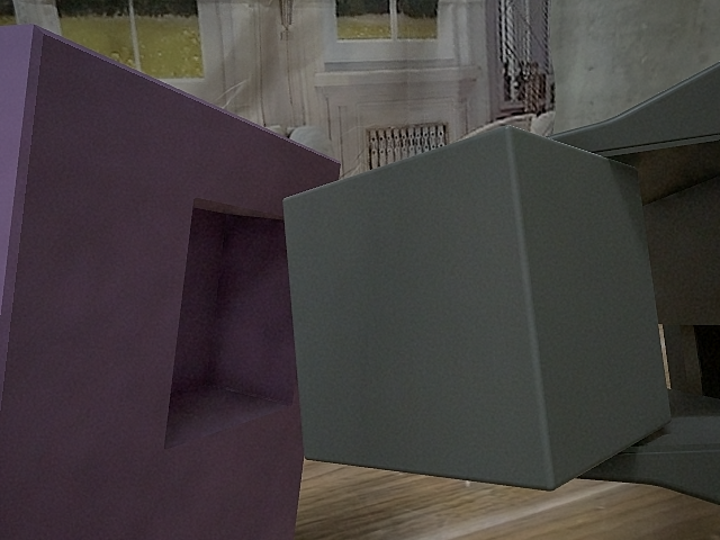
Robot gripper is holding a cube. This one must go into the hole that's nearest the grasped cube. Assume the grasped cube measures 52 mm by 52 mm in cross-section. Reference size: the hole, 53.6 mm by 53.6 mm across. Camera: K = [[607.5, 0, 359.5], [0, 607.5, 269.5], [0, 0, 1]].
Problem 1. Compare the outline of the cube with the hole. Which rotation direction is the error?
Counterclockwise

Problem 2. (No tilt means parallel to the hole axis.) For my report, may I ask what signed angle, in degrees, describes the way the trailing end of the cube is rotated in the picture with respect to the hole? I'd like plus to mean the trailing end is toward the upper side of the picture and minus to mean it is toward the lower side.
+11°

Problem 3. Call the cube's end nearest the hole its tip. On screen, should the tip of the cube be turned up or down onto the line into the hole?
up

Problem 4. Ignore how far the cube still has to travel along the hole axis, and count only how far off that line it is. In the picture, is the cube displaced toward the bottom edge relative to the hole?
No

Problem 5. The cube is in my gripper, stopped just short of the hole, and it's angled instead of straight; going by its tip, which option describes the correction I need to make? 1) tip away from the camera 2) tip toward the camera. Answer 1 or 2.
2
